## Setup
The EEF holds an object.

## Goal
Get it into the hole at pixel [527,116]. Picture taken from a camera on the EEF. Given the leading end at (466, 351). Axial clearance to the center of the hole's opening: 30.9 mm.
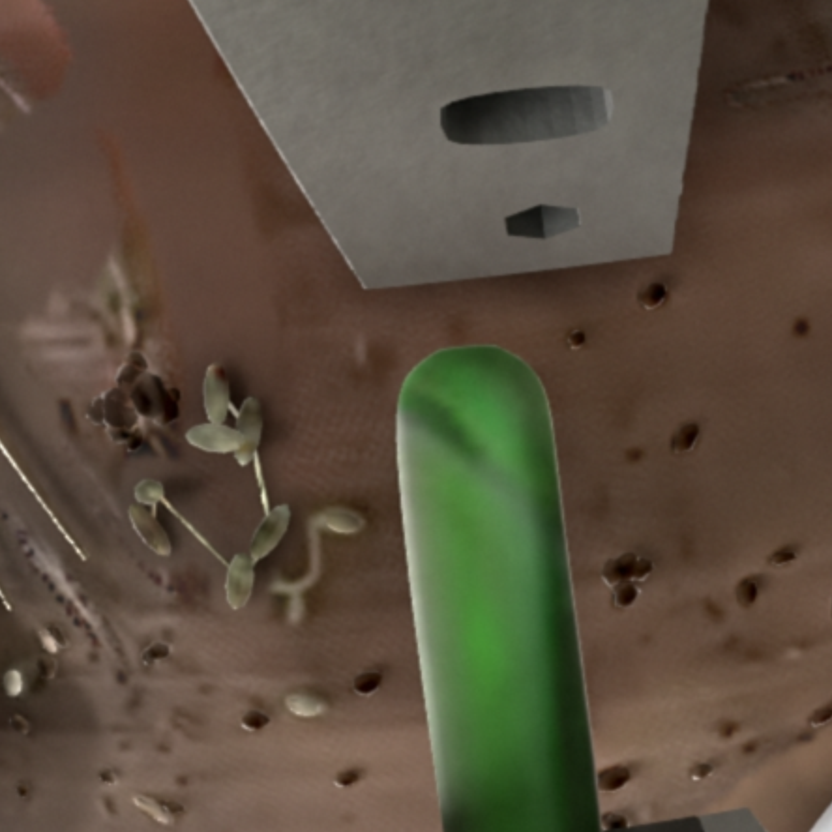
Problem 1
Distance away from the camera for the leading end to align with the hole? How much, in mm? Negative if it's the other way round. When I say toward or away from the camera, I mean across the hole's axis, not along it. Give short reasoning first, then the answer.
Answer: Leading end at (466, 351), hole at (527, 116)
Gap along the axis ≈ 30.9 mm
Pushed straight in, it lands at (448, 93)
Its miss has a component of 29.7 px toward the camera
Scale that way ≈ 4.36 px/mm
Offset = 29.7 / 4.36 = 6.8 mm
Answer: 6.8
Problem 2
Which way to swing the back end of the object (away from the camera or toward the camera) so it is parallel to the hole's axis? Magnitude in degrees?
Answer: away, 1°
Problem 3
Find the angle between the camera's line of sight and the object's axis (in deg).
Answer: 73°
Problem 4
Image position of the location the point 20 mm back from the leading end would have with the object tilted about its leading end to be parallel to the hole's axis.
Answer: (483, 545)
